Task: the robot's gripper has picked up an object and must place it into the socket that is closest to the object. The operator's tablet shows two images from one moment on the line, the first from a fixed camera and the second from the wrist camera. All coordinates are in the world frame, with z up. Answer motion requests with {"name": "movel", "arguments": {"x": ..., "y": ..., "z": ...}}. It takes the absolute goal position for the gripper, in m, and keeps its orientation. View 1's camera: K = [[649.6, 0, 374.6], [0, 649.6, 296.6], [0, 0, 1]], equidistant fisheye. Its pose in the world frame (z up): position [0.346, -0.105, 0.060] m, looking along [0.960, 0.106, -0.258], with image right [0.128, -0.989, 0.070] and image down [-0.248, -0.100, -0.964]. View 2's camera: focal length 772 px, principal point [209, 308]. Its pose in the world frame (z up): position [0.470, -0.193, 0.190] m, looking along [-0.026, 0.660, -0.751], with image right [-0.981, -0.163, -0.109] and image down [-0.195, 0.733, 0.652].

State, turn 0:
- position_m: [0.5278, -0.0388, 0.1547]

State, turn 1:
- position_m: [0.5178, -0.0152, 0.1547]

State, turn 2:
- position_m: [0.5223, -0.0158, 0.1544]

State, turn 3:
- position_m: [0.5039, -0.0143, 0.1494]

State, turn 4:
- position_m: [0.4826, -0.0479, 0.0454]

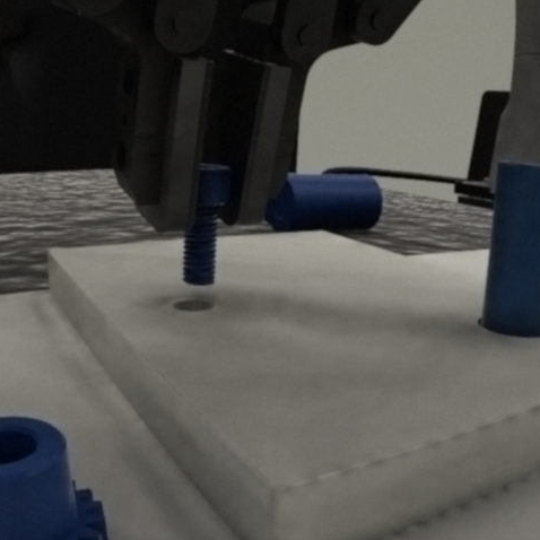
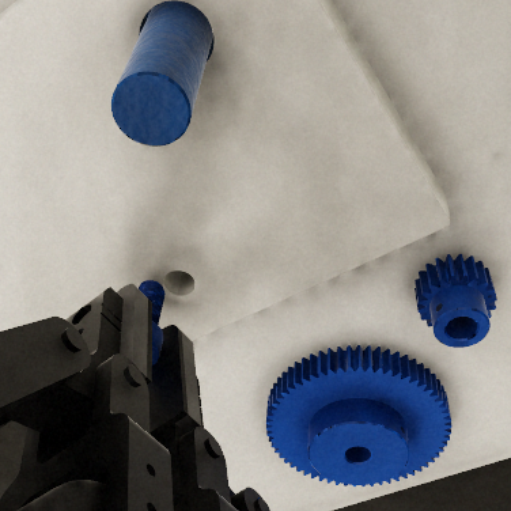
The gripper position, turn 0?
[0.5278, -0.0388, 0.1547]
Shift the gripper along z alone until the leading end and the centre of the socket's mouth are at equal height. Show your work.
Now at [0.4826, -0.0479, 0.0454]
Move by [0.0000, 0.0000, -0.0034]
x: 0.4826 + 0.0000 = 0.4826
y: -0.0479 + 0.0000 = -0.0479
z: 0.0454 - 0.0034 = 0.0420
Answer: {"name": "movel", "arguments": {"x": 0.4826, "y": -0.0479, "z": 0.0420}}
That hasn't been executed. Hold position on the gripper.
{"name": "movel", "arguments": {"x": 0.4826, "y": -0.0479, "z": 0.0454}}
